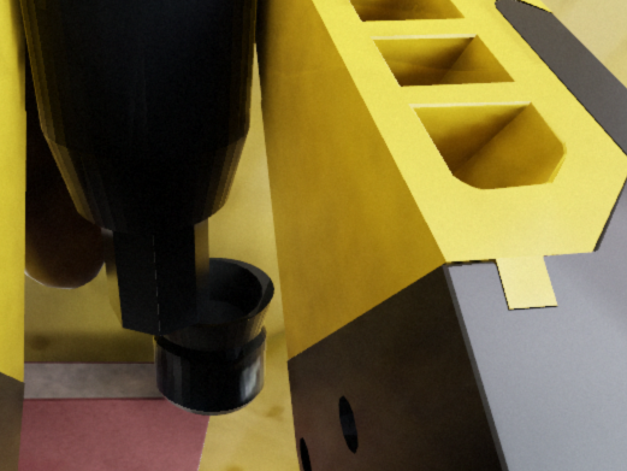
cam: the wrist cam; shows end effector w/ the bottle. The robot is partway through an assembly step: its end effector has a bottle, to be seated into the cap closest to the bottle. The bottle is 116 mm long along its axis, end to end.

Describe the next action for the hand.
Swing the bottle's back end 3° away from the camera, pivoting on its leading end. Move the bottle 10.1 mm right and 8.9 mm away from the camera. Then push it straight in.
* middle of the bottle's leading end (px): x=159, y=301
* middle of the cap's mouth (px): x=210, y=290
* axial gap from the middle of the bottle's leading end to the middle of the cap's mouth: 4.2 mm
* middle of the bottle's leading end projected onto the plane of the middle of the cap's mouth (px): x=160, y=319
